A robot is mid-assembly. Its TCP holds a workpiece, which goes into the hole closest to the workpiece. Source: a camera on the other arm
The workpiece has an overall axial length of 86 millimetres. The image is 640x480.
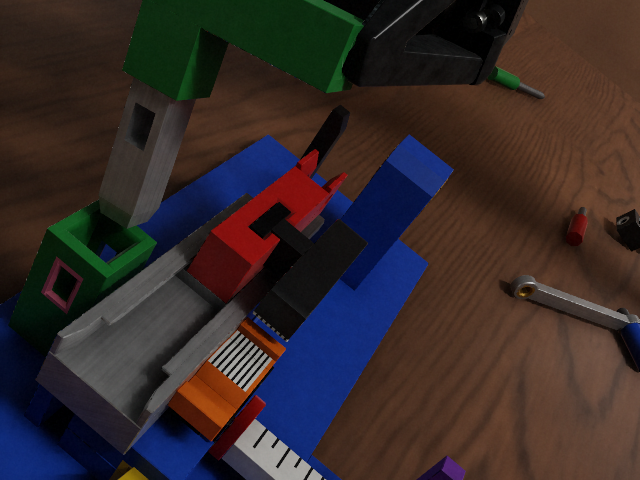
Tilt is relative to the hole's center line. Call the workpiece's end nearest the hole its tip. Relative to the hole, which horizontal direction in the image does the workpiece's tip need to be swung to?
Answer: Left
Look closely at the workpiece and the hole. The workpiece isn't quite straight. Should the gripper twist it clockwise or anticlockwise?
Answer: anticlockwise
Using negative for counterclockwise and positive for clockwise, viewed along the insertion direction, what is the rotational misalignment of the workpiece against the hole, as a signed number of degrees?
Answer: +5°
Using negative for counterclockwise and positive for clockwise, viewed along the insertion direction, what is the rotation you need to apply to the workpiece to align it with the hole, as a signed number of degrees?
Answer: -5°
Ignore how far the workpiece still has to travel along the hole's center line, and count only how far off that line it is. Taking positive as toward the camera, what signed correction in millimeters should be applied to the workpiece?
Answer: +6.2 mm
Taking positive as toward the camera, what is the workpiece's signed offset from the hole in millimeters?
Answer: -6.2 mm
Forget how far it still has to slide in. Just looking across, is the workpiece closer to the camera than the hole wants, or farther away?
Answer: farther away
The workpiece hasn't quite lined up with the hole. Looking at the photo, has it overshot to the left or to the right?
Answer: It has overshot to the right.
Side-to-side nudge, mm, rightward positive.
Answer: -3.0 mm
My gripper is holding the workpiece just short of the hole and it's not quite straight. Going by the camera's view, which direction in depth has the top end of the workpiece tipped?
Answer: Away from the camera
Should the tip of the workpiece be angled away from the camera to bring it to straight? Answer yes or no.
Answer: yes
